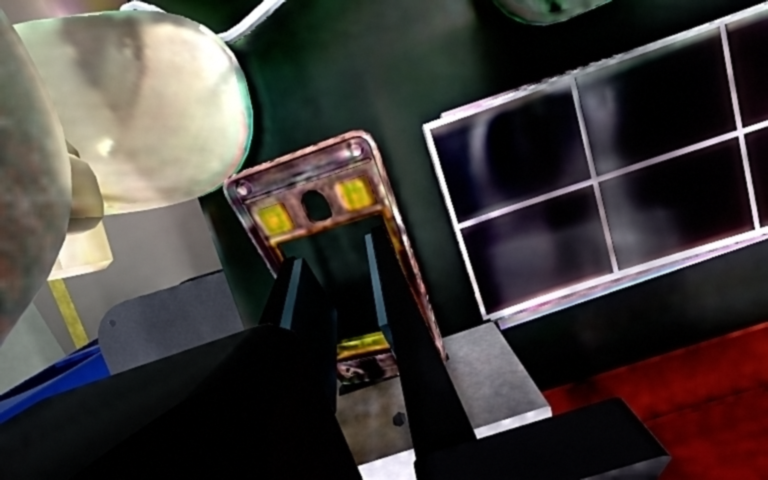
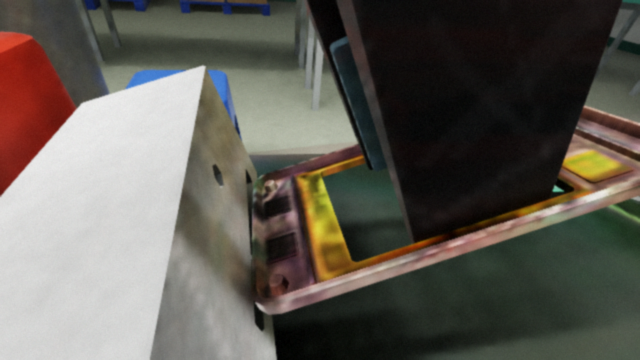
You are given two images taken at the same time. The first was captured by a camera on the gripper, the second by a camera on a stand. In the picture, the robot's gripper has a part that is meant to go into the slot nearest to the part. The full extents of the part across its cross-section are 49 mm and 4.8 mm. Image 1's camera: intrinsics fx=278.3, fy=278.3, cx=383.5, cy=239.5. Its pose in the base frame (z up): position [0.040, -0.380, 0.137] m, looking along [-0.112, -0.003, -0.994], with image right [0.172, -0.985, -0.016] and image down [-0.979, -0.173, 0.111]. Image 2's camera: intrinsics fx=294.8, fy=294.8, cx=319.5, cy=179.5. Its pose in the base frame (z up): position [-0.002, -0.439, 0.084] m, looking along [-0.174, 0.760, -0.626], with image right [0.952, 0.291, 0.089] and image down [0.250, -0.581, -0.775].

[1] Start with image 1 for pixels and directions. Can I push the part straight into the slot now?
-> Not yet. Turn the part 8.7 degrees anticlockwise, as seen from its tail end. Then push it straight in.

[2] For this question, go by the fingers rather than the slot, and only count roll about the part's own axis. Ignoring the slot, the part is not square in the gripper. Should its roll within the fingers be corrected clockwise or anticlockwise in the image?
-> Anticlockwise

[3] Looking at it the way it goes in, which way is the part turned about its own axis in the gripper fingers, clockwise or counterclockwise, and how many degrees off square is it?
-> 8.6° clockwise
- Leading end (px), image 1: (392, 371)
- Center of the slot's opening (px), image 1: (392, 372)
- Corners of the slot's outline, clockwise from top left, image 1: (339, 385), (445, 349), (449, 359), (338, 396)
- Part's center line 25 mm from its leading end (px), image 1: (373, 329)
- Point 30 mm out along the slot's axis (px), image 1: (367, 321)
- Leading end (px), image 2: (255, 232)
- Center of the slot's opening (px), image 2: (253, 232)
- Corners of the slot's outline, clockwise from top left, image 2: (245, 167), (251, 179), (264, 334), (255, 324)
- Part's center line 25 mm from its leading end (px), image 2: (347, 202)
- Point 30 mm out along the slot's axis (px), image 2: (363, 196)
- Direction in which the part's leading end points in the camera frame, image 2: [-0.95, 0.31, -0.01]
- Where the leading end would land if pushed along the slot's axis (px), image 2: (253, 233)
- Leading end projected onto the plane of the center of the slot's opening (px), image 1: (393, 372)
